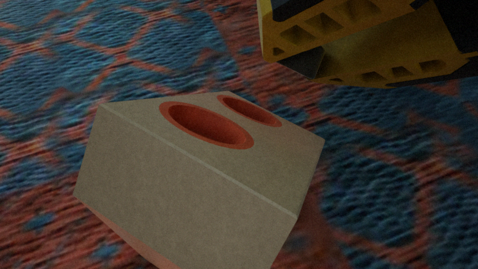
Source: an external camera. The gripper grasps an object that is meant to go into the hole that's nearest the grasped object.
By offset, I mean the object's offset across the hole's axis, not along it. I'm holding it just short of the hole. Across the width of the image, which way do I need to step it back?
To the left.
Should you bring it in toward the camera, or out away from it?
In toward the camera
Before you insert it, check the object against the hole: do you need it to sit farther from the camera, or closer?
Closer
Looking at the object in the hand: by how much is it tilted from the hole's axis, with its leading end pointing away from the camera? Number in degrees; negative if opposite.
-3
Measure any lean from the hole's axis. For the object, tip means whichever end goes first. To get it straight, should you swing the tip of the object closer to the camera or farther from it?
farther
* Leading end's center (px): (287, 67)
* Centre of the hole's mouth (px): (249, 110)
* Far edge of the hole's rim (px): (252, 105)
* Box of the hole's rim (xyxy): [222, 97, 276, 124]
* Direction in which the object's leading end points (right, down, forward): [-0.42, 0.87, 0.24]
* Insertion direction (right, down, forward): [-0.39, 0.87, 0.29]
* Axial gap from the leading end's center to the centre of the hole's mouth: 23.9 mm
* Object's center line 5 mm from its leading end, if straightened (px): (292, 57)
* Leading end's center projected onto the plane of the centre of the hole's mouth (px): (265, 115)
